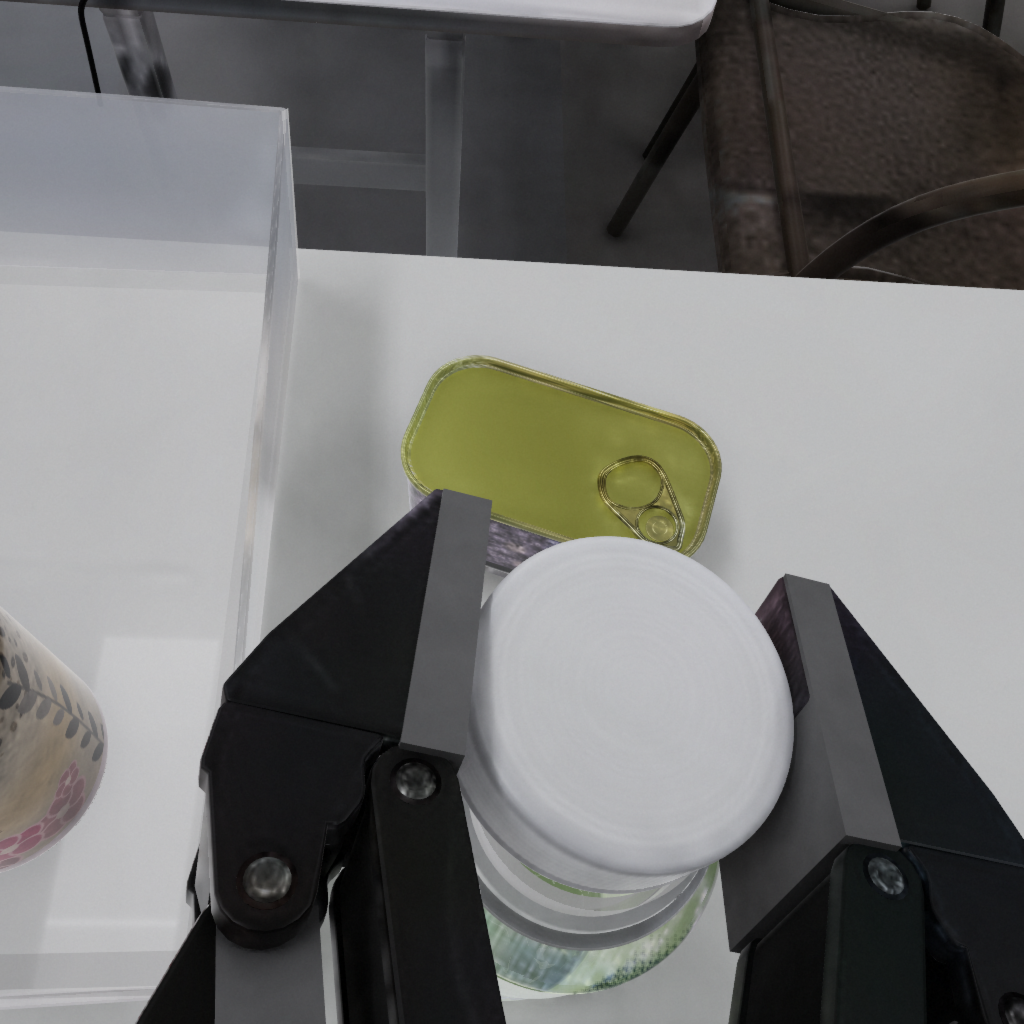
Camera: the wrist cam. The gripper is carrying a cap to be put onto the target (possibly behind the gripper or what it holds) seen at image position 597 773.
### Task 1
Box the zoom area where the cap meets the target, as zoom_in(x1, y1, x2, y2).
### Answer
zoom_in(320, 450, 890, 1020)
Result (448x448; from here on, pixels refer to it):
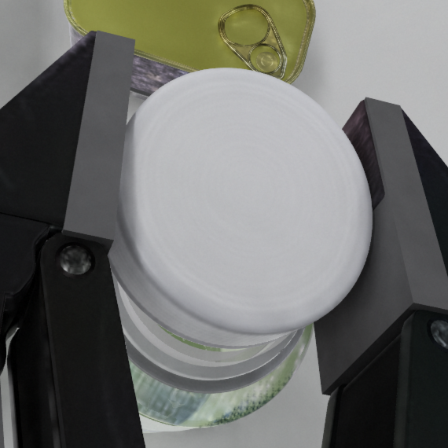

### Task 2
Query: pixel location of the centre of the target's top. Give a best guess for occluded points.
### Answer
(218, 254)

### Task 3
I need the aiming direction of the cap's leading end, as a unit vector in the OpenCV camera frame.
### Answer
[-0.24, 0.47, 0.85]

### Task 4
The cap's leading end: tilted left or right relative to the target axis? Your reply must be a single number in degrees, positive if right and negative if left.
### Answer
-9

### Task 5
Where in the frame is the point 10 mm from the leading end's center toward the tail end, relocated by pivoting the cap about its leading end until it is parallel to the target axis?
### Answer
(233, 193)

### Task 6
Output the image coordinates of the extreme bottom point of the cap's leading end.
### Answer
(229, 349)

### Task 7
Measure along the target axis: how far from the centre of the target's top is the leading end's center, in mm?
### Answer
Hard to tell when looking along the axis: about 15 to 30 mm. A side view would settle it.

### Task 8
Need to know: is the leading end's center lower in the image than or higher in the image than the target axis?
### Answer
higher

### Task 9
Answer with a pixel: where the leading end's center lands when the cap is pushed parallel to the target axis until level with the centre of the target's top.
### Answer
(204, 239)

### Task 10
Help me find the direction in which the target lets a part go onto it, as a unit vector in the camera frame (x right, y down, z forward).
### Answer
[-0.08, 0.45, 0.89]

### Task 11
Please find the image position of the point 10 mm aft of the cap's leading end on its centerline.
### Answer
(244, 191)

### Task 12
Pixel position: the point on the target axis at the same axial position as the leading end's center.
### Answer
(237, 228)

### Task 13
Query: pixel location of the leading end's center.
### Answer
(222, 211)

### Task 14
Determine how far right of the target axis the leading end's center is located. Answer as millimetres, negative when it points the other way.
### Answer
-2

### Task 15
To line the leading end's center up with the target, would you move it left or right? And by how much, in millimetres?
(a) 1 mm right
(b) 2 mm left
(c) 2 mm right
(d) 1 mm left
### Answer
c

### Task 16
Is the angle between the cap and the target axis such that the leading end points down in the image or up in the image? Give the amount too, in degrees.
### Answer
2° down

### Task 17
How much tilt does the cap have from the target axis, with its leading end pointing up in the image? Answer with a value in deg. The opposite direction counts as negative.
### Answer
-2

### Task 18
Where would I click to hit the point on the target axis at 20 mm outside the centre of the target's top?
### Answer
(239, 227)

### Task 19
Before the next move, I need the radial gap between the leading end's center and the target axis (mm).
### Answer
3

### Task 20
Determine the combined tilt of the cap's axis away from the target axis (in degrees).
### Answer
10
